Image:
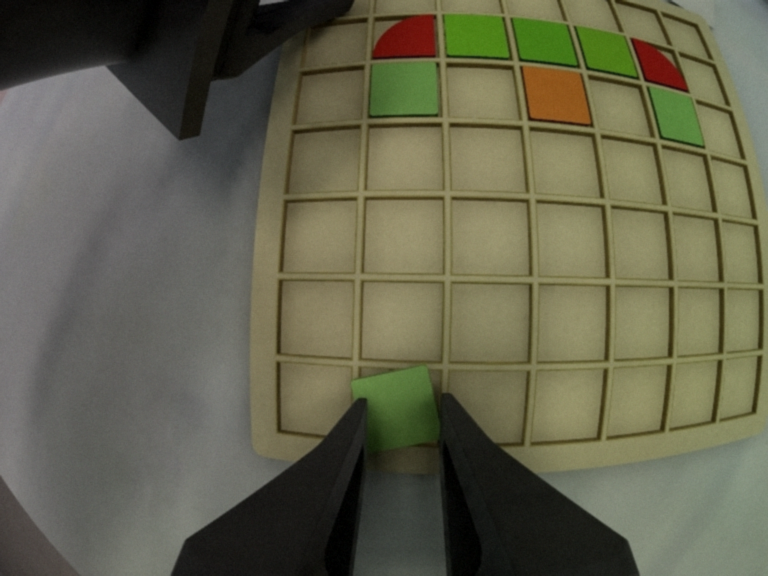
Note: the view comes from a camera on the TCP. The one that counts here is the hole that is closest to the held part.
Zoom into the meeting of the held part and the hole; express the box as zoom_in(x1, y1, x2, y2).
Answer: zoom_in(300, 330, 470, 500)
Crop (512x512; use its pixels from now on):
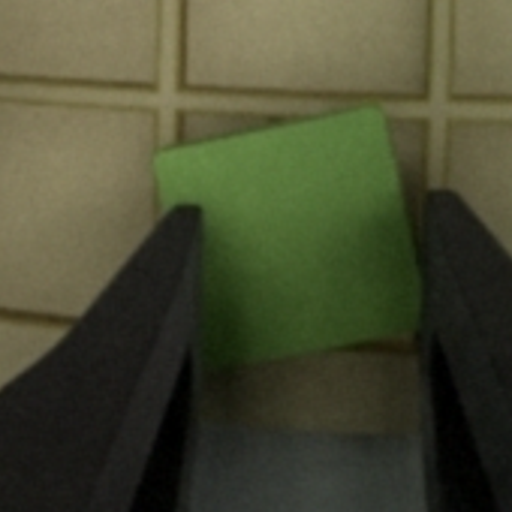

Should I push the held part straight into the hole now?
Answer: Not yet. Twist the held part 15 degrees clockwise, as seen from its tail end. Then guide it straight in.

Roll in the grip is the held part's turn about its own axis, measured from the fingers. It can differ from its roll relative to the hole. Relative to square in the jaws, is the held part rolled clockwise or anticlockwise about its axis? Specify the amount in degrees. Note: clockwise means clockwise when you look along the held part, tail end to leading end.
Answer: anticlockwise, 14 degrees

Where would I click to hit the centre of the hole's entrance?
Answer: [297, 234]

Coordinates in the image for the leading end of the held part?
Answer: [293, 234]

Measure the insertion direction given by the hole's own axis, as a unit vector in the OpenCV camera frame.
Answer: [0.12, 0.07, 0.99]

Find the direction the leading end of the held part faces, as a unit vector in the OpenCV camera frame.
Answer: [0.11, 0.09, 0.99]

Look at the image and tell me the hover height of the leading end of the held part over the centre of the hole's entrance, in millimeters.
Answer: 1 mm

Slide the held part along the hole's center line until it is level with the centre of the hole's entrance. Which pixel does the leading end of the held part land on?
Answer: [294, 232]

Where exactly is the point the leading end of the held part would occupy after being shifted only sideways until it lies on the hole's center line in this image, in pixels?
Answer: [296, 237]
